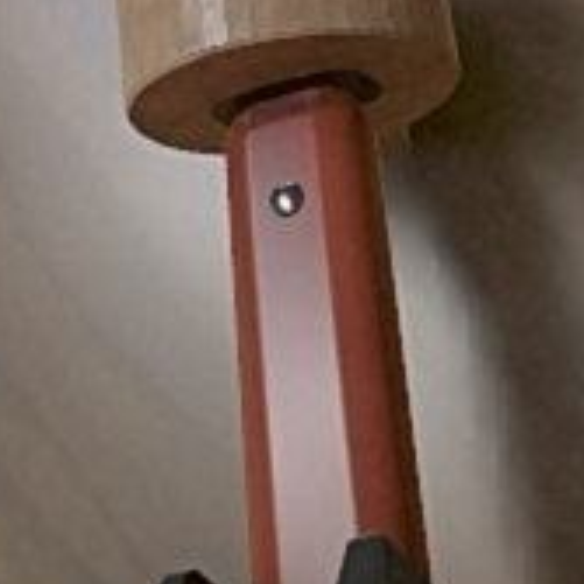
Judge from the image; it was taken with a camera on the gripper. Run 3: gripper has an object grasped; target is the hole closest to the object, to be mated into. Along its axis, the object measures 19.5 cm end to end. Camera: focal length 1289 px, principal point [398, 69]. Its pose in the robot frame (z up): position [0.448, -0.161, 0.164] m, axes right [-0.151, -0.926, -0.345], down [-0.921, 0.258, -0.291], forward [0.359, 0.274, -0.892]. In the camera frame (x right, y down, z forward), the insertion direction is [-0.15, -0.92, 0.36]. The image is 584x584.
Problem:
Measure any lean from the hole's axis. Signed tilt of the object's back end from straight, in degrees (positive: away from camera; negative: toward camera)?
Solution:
-6°
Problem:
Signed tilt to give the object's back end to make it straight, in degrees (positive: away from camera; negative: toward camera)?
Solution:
+6°
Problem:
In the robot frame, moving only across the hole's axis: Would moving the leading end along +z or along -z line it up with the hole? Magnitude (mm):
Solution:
2.1 mm -z
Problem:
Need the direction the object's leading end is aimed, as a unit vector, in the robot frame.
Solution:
[0.99, 0.01, -0.11]
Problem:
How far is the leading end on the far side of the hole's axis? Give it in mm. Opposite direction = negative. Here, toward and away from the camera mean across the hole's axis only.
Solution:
-2.3
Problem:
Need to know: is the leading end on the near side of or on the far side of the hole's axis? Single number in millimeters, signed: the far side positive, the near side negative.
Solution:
-2.3
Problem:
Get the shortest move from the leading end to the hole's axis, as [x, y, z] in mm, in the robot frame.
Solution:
[0.0, 1.0, -2.1]
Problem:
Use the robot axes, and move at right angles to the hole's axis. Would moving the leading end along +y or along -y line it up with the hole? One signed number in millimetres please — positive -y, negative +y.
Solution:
-1.0
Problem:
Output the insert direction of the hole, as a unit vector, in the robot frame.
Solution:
[1.00, 0.00, 0.00]
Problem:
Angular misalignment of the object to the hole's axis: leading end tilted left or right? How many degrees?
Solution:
2° right
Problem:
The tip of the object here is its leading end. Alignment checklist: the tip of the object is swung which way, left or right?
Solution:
right
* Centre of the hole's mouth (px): [295, 101]
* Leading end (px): [297, 103]
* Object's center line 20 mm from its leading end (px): [312, 266]
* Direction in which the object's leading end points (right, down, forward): [-0.12, -0.88, 0.46]
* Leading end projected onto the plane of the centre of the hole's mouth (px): [296, 94]
